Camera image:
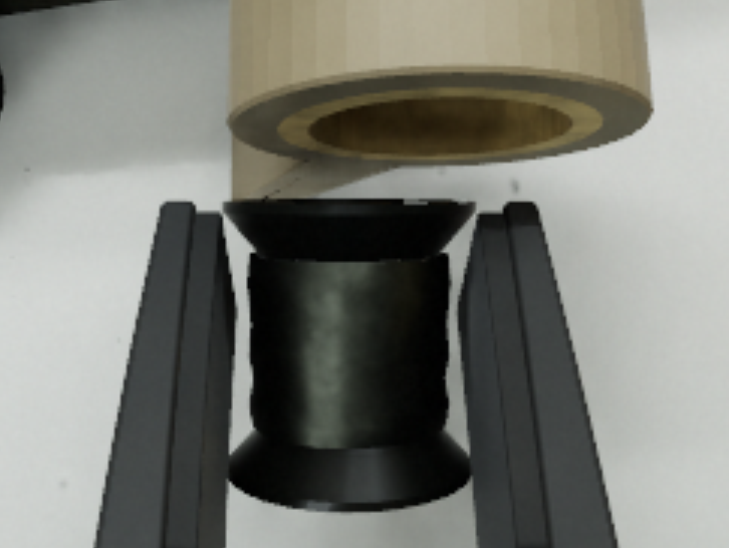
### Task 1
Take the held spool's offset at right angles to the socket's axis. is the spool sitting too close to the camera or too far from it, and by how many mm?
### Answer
too far from the camera, 3 mm
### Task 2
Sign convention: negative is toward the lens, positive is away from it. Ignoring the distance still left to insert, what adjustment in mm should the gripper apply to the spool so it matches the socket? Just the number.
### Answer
-3
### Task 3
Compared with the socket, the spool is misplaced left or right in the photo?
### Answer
Left
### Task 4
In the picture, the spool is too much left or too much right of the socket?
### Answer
Too much left
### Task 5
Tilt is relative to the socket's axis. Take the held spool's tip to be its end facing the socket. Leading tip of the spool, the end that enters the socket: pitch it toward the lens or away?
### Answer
Away
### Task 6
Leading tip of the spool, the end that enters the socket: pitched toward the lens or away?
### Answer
Toward the lens
